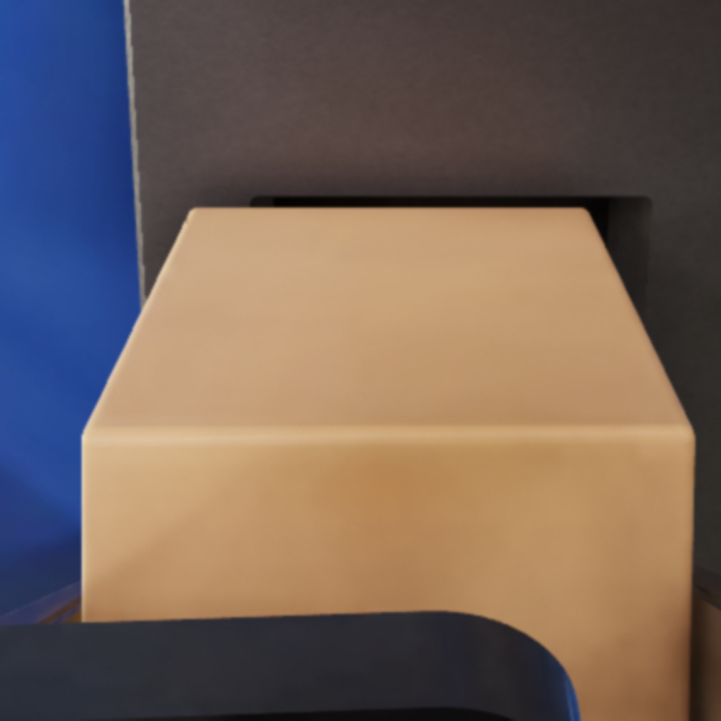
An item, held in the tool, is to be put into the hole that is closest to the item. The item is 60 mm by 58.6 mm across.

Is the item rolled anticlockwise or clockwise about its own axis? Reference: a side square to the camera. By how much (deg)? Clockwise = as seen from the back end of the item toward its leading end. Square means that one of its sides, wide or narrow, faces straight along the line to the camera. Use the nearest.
0°

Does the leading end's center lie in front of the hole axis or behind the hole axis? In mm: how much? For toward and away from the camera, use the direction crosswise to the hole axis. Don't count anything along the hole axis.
in front, 3.8 mm

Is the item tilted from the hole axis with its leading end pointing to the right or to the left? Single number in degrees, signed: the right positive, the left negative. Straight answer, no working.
-1

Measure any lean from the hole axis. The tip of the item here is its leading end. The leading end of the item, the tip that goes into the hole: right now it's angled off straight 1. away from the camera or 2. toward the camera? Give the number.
1
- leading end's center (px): (388, 404)
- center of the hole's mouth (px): (448, 373)
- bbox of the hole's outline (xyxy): [249, 196, 653, 536]
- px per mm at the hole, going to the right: 6.3
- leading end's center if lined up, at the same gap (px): (451, 424)
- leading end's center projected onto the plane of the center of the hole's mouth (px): (389, 354)
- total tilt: 11°
